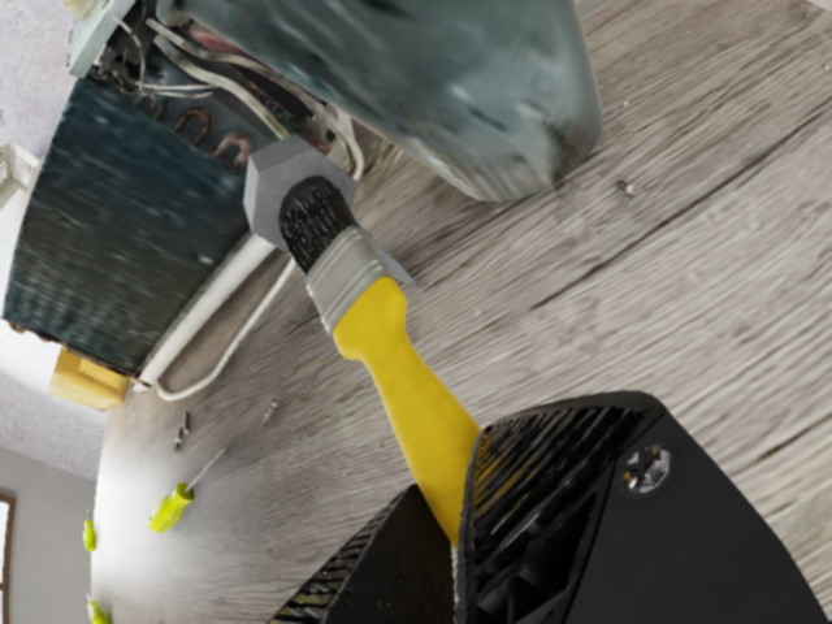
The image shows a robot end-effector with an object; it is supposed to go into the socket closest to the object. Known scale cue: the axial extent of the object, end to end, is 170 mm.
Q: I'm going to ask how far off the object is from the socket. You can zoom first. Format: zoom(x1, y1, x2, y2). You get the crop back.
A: zoom(160, 90, 560, 490)
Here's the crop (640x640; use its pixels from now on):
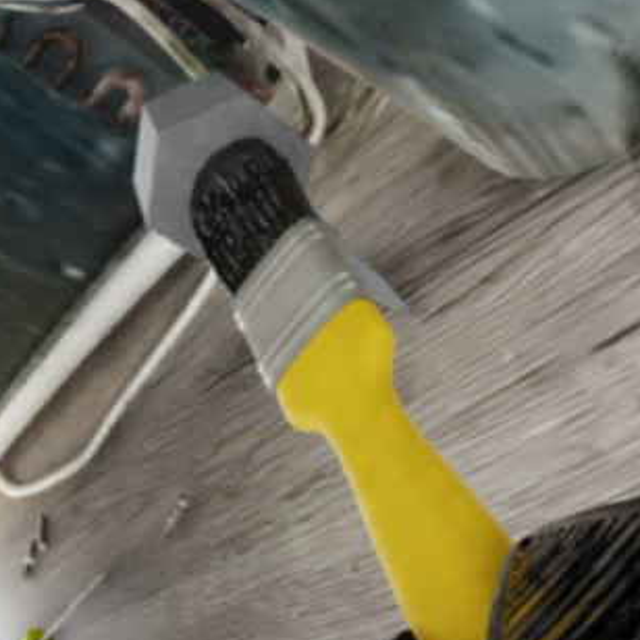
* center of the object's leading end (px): (237, 194)
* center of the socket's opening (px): (232, 186)
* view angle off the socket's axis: 23°
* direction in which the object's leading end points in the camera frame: [-0.46, -0.67, 0.59]
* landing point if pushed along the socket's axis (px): (222, 173)
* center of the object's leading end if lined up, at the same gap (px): (248, 208)
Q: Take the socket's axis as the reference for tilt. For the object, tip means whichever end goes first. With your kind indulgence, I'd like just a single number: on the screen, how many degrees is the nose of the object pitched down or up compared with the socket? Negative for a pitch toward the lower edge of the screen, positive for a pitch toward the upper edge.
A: +11°
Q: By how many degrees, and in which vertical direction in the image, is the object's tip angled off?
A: 11° up
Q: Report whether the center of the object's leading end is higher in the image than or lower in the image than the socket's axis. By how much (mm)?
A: higher, 4.2 mm
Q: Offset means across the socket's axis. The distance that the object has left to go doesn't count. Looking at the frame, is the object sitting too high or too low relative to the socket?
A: Too high
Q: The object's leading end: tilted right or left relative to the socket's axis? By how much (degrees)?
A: left, 1°
